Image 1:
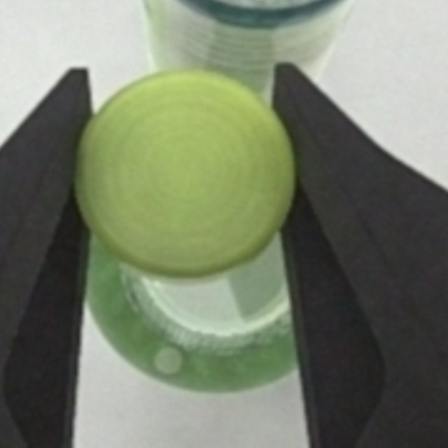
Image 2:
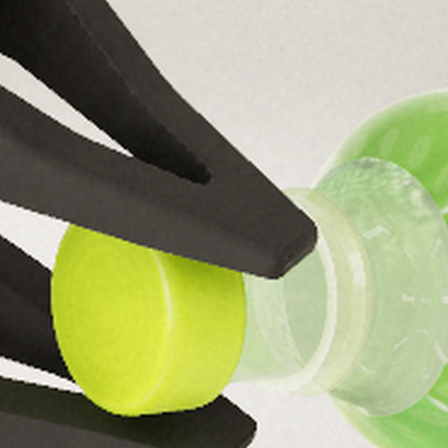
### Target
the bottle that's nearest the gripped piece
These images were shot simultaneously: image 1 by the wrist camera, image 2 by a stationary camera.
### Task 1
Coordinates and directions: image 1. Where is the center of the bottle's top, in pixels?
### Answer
(226, 250)
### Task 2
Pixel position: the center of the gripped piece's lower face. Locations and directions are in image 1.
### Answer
(184, 185)
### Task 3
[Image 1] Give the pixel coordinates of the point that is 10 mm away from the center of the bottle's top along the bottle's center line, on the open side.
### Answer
(229, 246)
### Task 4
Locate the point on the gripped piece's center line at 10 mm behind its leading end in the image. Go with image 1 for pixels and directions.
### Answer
(184, 171)
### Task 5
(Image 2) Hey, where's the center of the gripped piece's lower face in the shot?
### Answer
(177, 300)
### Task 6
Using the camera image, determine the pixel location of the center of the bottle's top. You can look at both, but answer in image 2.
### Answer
(216, 297)
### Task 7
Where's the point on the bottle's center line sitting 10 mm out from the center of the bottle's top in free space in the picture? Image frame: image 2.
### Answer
(160, 302)
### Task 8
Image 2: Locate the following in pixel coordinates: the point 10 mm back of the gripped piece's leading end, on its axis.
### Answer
(118, 306)
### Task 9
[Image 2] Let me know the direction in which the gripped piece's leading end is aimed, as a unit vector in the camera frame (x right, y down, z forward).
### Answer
[0.82, -0.09, 0.57]
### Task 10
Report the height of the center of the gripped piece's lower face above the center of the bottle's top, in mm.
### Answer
14.7 mm
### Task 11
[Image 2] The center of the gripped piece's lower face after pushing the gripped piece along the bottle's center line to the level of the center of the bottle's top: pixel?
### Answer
(262, 293)
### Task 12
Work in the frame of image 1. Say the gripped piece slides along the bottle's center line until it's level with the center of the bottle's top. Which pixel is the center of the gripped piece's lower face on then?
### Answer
(185, 198)
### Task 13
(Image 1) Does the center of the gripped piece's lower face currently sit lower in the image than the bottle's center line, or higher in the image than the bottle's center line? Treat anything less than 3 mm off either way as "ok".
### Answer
higher
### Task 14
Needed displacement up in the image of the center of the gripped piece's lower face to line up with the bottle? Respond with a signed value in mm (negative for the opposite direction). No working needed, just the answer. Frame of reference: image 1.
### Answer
-9.0
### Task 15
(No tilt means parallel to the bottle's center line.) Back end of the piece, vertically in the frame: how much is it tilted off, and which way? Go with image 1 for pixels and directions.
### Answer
2°, up
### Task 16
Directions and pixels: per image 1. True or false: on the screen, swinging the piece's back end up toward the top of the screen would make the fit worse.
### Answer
True
